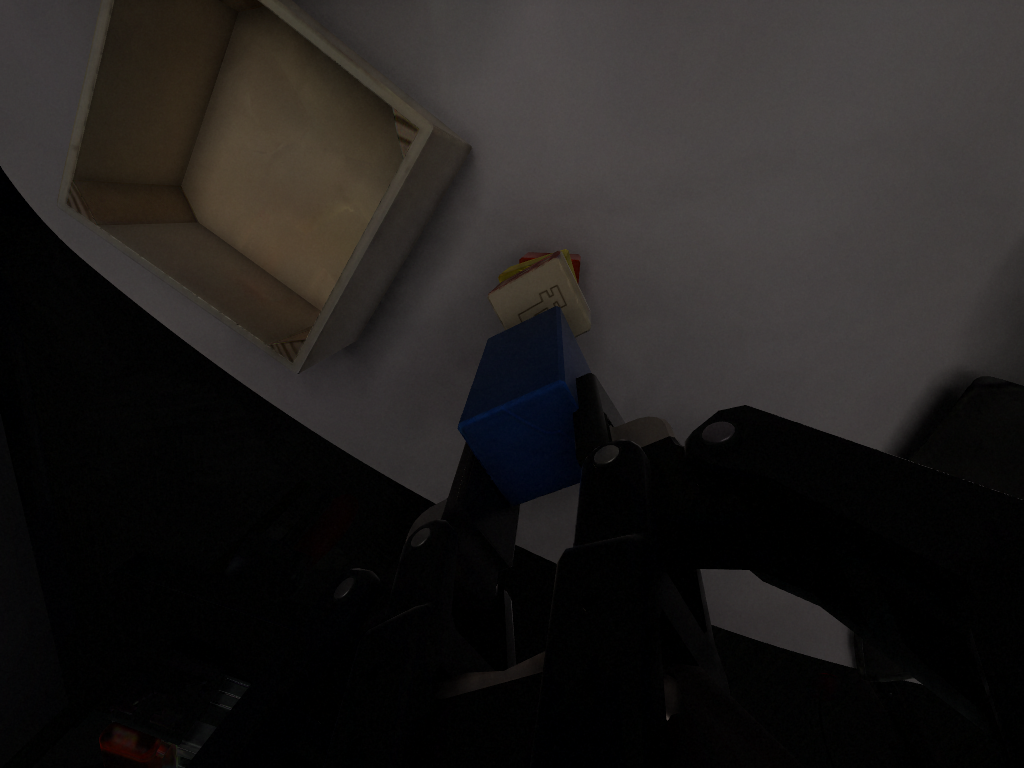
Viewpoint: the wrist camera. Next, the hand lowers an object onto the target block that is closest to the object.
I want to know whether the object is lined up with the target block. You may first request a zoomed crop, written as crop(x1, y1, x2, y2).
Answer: crop(390, 220, 680, 510)
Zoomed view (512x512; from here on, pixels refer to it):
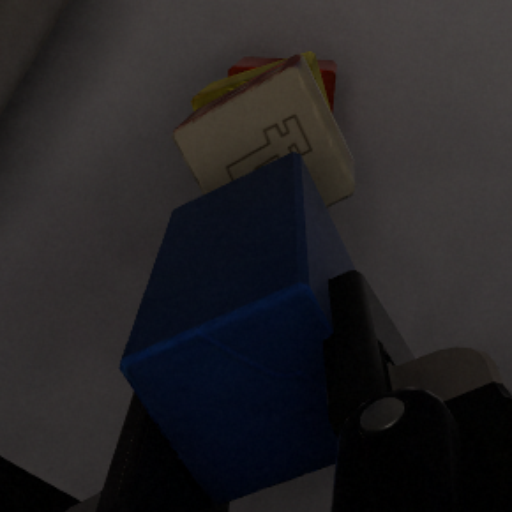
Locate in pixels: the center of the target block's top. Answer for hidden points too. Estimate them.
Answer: [262, 163]
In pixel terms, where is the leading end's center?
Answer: [263, 240]
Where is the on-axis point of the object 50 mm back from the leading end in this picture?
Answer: [256, 374]
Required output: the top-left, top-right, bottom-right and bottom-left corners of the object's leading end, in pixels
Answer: [167, 211], [297, 148], [358, 269], [233, 322]
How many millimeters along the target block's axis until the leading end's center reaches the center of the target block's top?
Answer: Hard to tell when looking along the axis: probably 0 to 15 mm. A look from the side would help.
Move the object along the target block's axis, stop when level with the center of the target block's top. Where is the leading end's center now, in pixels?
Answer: [266, 230]
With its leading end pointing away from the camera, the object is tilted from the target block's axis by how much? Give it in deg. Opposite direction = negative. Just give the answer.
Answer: -3.6
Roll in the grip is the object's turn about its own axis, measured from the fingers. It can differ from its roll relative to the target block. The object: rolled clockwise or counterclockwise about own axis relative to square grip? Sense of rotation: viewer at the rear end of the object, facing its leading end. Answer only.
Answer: Clockwise
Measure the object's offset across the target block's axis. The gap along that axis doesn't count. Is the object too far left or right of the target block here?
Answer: right
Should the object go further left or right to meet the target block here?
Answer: left
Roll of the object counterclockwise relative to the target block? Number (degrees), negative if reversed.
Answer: -1.4
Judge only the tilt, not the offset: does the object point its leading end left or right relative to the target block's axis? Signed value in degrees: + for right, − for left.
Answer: -5.6
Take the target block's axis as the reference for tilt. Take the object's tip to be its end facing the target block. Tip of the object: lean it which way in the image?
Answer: Right
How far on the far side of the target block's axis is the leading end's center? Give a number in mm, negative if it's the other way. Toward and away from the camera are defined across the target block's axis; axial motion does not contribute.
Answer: +13.4
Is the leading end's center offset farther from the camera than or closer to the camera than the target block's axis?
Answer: Farther
